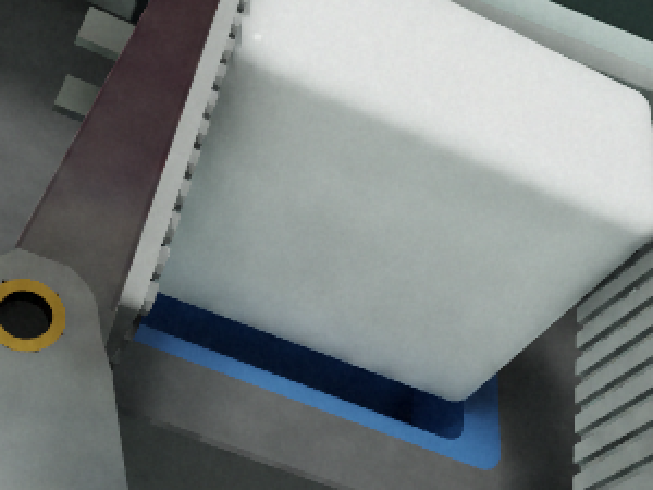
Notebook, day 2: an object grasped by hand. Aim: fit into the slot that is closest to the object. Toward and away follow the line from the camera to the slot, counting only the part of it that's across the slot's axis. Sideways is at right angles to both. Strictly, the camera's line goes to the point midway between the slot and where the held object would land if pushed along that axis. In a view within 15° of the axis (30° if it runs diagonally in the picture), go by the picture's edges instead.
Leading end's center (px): (306, 285)
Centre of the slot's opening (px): (297, 307)
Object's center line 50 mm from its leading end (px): (470, 69)
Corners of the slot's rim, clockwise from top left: (135, 172), (462, 308), (463, 445), (90, 305)
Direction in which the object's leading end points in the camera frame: [-0.42, 0.54, 0.73]
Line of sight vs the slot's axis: 45.9°
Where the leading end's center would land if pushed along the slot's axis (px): (300, 294)

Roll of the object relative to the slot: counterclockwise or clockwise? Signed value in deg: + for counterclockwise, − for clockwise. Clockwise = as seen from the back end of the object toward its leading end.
0.1

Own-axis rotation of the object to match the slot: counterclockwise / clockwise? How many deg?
Clockwise, 0.1°

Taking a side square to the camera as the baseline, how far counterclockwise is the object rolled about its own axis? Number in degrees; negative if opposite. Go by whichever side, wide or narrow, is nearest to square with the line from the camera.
20.8

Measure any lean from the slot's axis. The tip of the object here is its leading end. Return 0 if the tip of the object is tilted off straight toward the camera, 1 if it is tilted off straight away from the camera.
1

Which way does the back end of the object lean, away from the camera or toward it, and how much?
Toward the camera, 5.6 degrees.

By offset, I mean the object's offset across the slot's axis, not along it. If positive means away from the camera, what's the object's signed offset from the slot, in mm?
+2.8 mm
